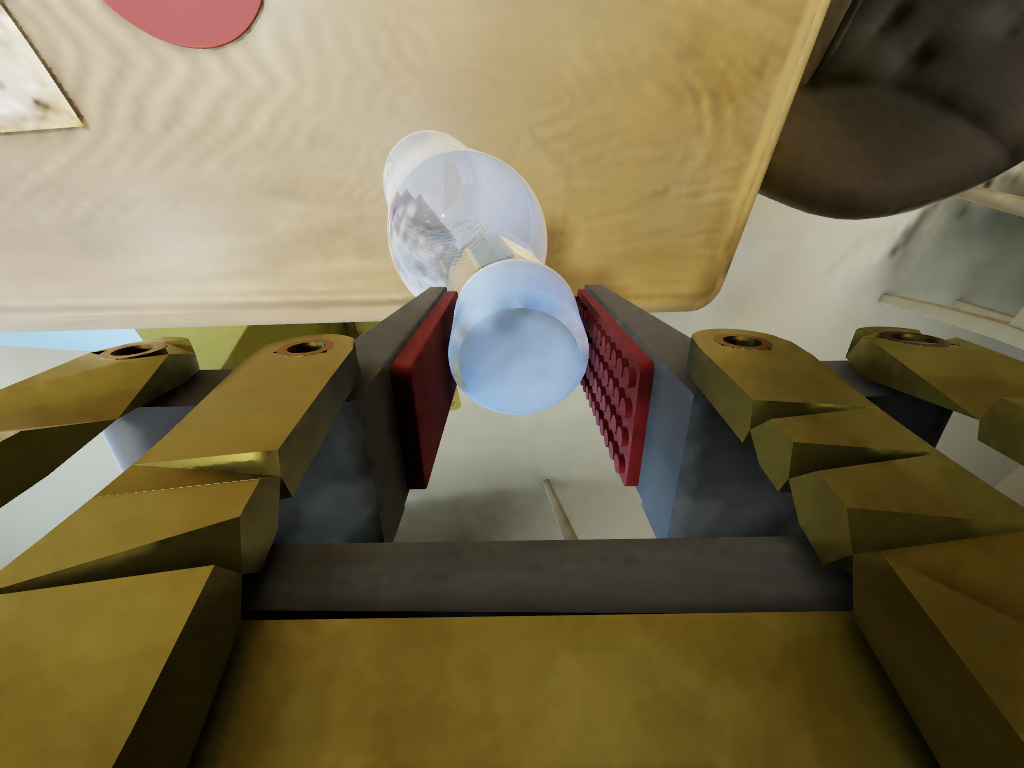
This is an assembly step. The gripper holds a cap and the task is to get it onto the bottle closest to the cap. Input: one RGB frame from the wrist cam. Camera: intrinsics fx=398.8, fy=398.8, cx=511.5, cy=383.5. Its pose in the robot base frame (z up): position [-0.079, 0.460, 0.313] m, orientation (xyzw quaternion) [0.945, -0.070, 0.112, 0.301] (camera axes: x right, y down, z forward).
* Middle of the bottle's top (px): x=510, y=303
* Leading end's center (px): x=515, y=318
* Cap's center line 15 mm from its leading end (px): x=517, y=346
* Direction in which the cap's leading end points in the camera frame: [-0.02, -0.58, 0.81]
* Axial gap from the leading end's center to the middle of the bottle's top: 5.4 mm
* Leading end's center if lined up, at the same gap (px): x=515, y=311
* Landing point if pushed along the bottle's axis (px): x=510, y=309
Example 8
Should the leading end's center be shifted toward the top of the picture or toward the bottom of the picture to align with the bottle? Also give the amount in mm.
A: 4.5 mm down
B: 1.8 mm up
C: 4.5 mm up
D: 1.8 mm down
B
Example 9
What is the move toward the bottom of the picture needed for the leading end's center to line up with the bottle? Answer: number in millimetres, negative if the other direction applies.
-1.8
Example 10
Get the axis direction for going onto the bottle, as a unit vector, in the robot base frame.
[0.00, 0.00, -1.00]
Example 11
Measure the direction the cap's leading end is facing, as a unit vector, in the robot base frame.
[0.23, -0.01, -0.97]
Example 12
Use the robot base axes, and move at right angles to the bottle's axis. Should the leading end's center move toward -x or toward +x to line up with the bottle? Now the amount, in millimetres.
0.0 mm
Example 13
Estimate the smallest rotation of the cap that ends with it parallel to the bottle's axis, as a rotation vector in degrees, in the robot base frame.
[0, 13, 0]
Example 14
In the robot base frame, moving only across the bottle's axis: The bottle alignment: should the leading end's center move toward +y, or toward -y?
+y
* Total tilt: 13.3°
